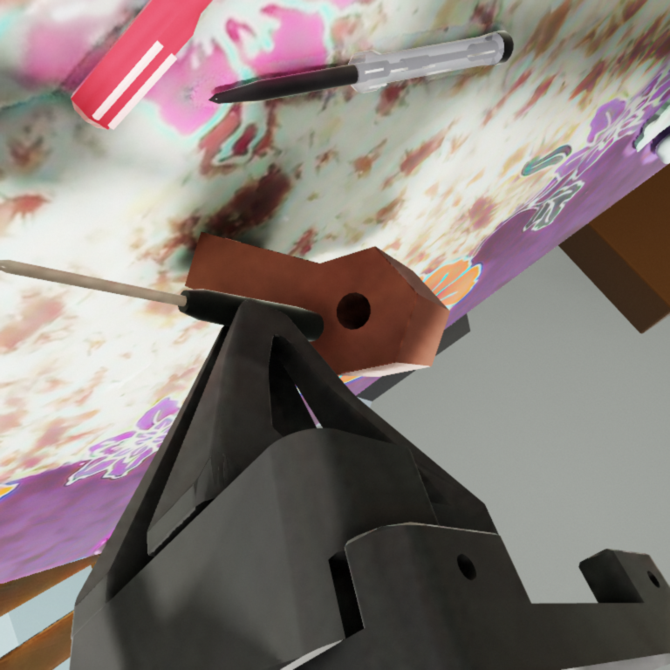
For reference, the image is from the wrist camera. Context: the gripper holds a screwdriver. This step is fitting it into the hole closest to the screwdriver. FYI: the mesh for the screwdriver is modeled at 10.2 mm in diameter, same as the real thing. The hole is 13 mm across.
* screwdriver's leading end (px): (317, 327)
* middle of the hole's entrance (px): (353, 311)
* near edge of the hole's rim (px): (370, 315)
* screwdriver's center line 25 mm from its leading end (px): (257, 315)
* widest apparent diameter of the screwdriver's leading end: 26 px
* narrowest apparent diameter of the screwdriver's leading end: 18 px
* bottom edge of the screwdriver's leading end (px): (314, 340)
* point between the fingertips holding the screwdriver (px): (254, 319)
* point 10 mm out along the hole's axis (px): (341, 307)
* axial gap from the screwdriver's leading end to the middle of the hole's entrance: 15 mm
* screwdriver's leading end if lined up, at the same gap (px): (334, 305)
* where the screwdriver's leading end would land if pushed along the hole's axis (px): (337, 331)
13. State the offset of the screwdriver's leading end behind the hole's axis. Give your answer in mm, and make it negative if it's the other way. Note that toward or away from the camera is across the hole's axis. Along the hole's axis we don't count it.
4
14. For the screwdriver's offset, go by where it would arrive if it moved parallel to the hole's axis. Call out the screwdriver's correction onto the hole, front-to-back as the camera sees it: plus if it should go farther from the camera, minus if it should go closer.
-4 mm
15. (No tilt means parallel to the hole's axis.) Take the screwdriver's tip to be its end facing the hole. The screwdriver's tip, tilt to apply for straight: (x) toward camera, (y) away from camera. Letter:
y
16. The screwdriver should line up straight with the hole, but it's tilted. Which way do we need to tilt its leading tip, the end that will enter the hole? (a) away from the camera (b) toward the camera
a
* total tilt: 17 deg
